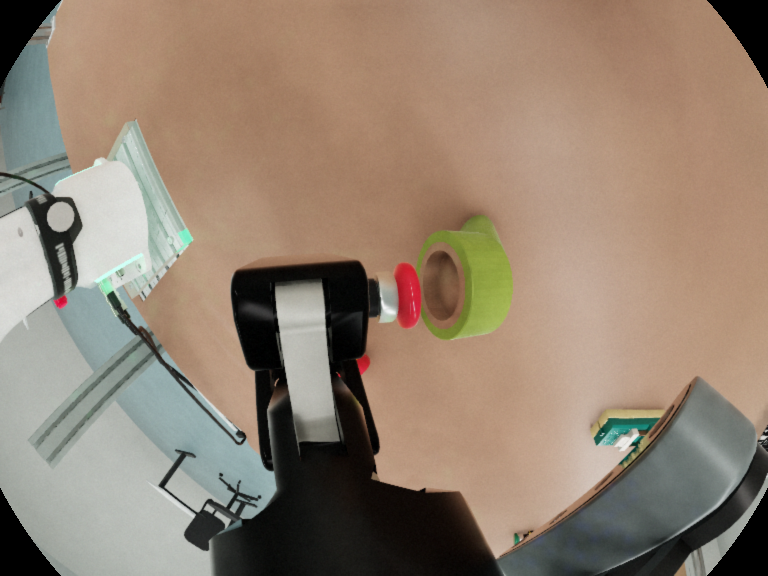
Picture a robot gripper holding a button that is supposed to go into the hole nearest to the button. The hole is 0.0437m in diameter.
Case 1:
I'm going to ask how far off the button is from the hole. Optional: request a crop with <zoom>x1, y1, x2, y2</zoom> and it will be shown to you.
<zoom>340, 220, 500, 380</zoom>
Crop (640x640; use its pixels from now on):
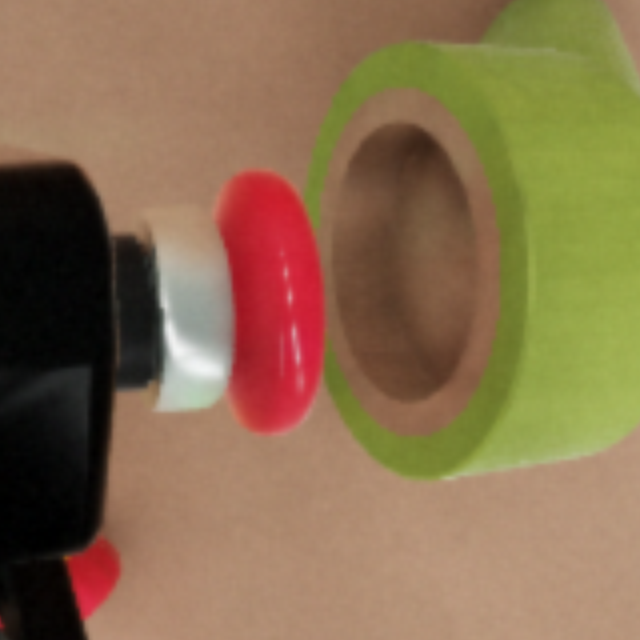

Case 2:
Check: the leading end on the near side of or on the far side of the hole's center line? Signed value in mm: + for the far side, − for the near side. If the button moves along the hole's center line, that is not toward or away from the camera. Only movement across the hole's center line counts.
3.0

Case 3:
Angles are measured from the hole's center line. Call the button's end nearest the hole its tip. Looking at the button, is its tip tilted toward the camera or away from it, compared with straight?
toward
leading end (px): [292, 300]
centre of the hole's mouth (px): [397, 262]
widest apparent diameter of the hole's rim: 282 px
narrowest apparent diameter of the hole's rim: 146 px
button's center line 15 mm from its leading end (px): [196, 306]
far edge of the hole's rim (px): [332, 267]
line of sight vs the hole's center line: 58.9°
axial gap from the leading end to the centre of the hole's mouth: 17.1 mm
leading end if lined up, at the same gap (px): [299, 267]
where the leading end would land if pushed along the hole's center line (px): [389, 294]
